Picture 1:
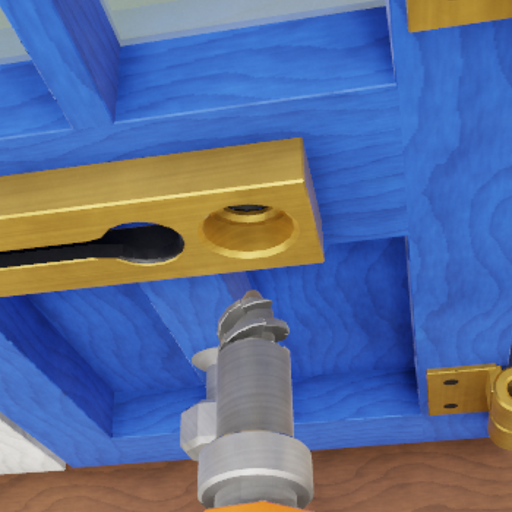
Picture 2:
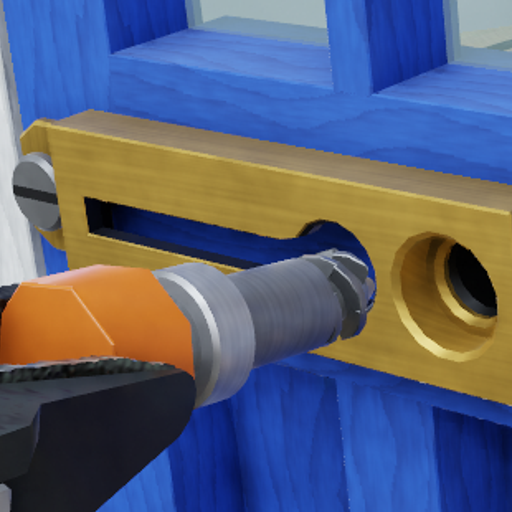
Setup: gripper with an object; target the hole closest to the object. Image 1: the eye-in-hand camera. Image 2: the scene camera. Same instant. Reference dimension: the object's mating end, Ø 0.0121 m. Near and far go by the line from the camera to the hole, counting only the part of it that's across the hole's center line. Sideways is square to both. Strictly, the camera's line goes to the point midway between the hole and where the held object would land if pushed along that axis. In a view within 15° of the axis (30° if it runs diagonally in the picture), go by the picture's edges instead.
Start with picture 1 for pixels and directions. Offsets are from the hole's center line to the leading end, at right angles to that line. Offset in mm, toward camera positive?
9 mm

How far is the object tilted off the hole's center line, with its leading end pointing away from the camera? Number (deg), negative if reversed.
+10

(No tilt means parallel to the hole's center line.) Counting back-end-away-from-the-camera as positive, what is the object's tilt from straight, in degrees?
-10 degrees
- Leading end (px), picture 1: [252, 292]
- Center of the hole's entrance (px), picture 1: [248, 231]
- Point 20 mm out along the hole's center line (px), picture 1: [249, 324]
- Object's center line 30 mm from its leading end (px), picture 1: [254, 448]
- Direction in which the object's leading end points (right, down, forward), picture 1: [-0.01, -0.77, 0.64]
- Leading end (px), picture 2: [369, 285]
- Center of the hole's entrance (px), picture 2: [445, 296]
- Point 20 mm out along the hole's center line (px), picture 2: [354, 347]
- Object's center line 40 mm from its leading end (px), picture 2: [152, 346]
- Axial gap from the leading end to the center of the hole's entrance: 0.018 m
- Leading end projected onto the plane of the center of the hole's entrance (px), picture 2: [453, 241]
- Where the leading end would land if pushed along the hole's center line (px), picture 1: [251, 205]

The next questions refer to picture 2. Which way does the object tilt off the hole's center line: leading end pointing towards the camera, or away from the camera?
Away

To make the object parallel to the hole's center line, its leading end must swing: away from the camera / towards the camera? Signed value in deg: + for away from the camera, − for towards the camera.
-7
